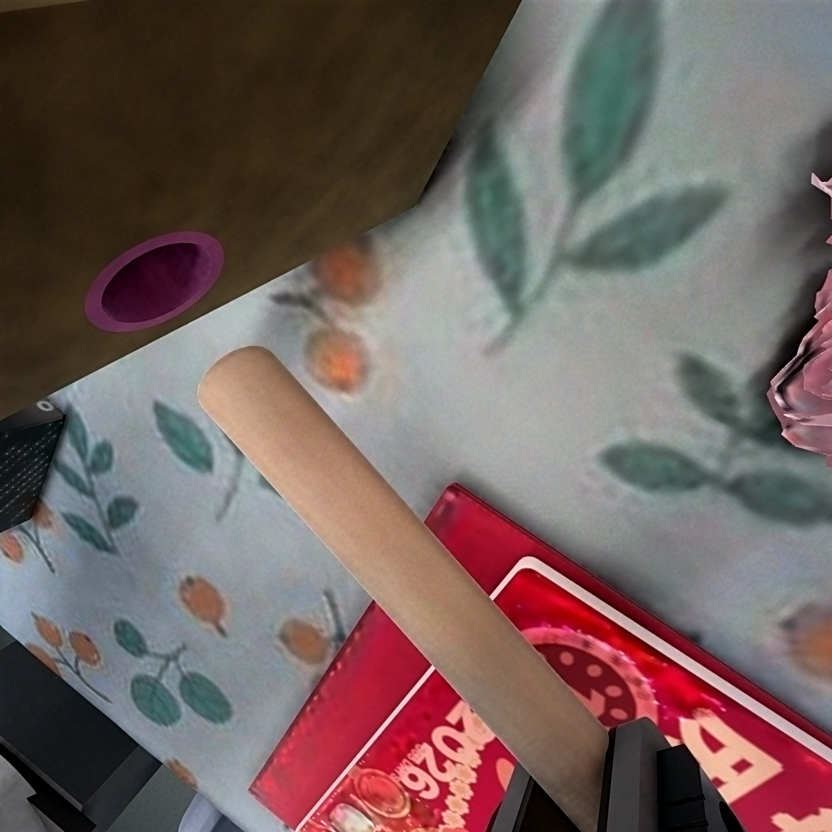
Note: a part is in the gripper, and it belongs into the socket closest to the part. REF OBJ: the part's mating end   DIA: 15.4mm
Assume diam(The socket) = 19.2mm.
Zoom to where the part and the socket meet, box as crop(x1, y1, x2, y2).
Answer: crop(0, 150, 430, 580)
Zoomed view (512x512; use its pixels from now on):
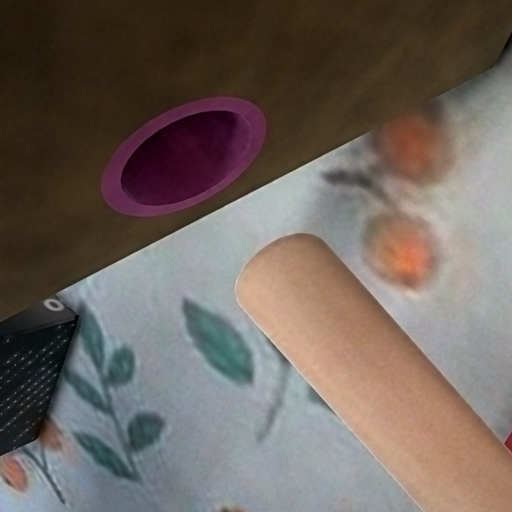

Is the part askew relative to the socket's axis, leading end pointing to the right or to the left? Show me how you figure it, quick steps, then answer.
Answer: Leading end at [265, 252]
30 mm back along its center line: [398, 402]
If it were straight, that would be at [392, 407]
The difference has a component of 7.4 px to the right
At about 6.84 px/mm, that's 7.4 / 6.84 = 1.1 mm
Its tail end leans asin(1.1 / 30) = 2° that way, so its leading end points to the left
Answer: left

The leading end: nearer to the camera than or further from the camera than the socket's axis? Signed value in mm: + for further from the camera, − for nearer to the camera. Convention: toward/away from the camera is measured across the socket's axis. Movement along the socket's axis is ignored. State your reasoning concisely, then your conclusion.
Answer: Leading end at [265, 252], socket at [191, 160]
Gap along the axis ≈ 15.1 mm
Pushed straight in, it lands at [200, 174]
Its miss has a component of 16.4 px further from the camera
Scale that way ≈ 3.73 px/mm
Offset = 16.4 / 3.73 = 4.4 mm
Answer: 4.4
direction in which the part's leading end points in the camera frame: [-0.66, -0.75, -0.02]
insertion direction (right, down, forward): [-0.63, -0.77, -0.02]
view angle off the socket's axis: 61°
